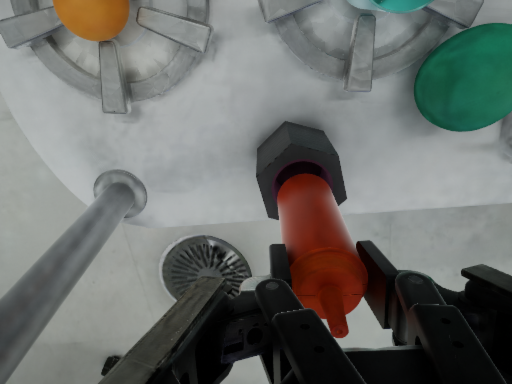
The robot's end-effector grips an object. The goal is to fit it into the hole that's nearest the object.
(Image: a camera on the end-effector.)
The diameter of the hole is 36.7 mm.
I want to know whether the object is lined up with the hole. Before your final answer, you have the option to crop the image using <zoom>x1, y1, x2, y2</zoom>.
<zoom>140, 50, 400, 310</zoom>
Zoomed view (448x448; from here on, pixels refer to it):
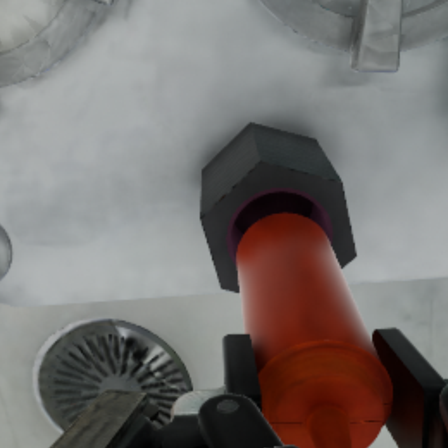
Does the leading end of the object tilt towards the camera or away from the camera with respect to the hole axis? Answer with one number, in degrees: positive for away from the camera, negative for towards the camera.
0
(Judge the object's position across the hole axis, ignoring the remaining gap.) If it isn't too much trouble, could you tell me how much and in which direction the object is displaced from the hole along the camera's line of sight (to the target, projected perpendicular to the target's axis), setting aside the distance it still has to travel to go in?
4.1 mm away from the camera
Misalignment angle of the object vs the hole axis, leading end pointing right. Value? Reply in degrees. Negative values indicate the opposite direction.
0
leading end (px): [283, 255]
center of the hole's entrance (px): [279, 238]
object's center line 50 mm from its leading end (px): [302, 327]
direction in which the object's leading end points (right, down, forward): [0.01, -0.41, 0.91]
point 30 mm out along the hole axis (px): [288, 273]
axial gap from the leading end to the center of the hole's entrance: 7.3 mm
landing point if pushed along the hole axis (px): [281, 247]
